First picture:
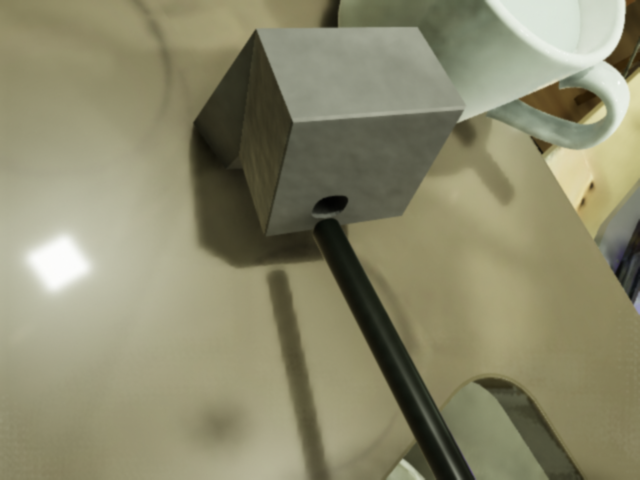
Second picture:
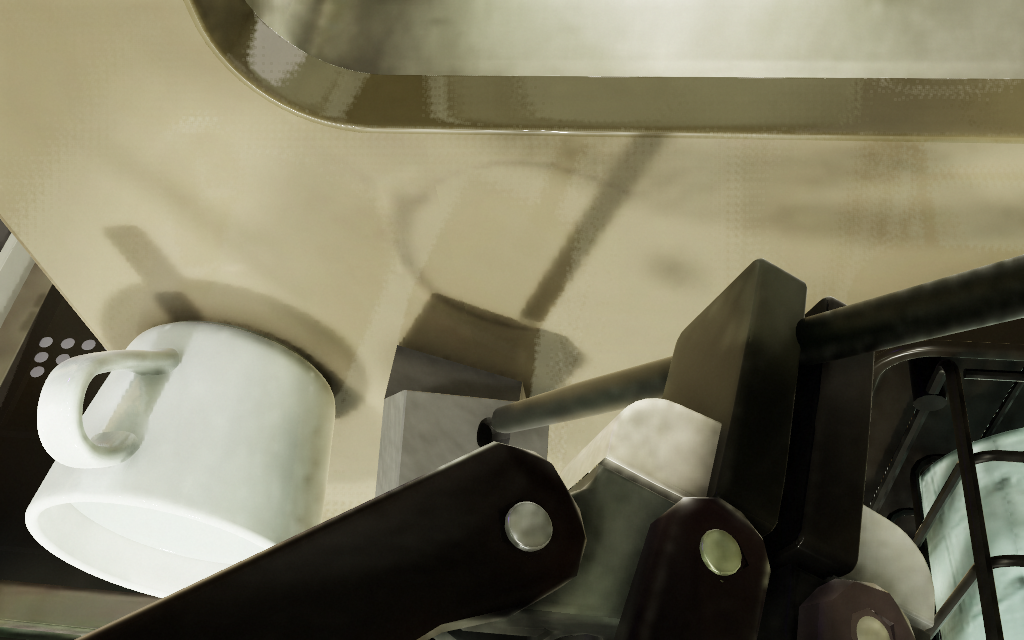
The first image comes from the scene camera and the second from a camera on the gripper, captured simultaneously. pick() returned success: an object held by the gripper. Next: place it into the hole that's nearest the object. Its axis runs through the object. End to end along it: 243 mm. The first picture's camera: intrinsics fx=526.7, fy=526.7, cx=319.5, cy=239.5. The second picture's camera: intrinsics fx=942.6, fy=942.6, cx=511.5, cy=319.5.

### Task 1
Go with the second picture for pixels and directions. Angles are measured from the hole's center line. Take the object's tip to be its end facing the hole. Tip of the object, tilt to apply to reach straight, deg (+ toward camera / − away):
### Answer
6°
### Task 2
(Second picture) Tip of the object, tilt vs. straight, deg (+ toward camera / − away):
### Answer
-6°
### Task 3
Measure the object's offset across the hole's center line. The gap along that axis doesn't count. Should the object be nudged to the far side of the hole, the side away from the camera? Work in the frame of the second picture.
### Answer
No
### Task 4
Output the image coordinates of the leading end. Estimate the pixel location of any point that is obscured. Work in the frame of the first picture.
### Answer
(323, 224)
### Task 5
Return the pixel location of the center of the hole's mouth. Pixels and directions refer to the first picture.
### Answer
(329, 207)
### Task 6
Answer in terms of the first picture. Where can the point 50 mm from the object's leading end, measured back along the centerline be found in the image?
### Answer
(407, 386)
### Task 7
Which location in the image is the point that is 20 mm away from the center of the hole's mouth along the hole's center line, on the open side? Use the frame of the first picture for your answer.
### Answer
(353, 267)
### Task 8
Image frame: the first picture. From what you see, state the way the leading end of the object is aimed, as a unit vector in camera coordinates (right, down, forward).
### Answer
[-0.40, -0.80, 0.45]
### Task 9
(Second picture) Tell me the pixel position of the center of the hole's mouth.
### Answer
(493, 434)
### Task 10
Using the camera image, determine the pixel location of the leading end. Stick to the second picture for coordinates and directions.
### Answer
(503, 420)
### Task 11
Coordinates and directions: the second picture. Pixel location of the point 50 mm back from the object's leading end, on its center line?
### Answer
(547, 408)
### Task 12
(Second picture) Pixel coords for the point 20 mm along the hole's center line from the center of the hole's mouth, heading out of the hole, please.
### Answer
(515, 431)
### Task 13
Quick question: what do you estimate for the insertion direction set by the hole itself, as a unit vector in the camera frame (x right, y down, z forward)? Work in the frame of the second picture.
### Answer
[-0.32, 0.17, 0.93]
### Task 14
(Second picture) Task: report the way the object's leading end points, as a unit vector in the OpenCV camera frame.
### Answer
[-0.23, 0.16, 0.96]
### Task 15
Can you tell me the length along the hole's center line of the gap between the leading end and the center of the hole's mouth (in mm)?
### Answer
2.7 mm
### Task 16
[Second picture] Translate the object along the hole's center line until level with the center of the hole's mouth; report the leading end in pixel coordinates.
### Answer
(500, 420)
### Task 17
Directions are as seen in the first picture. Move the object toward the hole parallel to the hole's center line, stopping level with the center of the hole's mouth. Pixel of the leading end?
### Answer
(320, 216)
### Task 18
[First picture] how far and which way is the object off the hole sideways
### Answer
3.5 mm left
